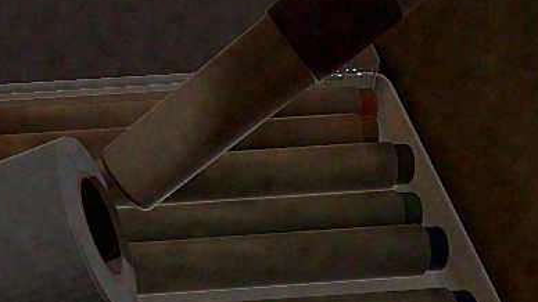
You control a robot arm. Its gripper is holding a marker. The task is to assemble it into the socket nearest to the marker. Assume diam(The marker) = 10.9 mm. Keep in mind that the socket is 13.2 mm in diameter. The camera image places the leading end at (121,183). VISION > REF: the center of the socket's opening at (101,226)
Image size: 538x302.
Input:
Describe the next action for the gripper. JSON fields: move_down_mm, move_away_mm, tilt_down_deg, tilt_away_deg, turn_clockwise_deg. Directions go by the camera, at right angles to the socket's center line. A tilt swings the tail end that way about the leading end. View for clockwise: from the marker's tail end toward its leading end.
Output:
{"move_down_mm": 4.3, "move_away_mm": -1.6, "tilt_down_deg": 18, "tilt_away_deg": 1, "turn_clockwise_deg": 0}
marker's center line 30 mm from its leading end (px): (317,27)
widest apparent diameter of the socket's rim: 104 px
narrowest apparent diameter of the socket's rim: 24 px
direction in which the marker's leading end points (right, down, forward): [-0.77, 0.58, 0.28]
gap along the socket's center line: 0.004 m
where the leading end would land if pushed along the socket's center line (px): (93,193)
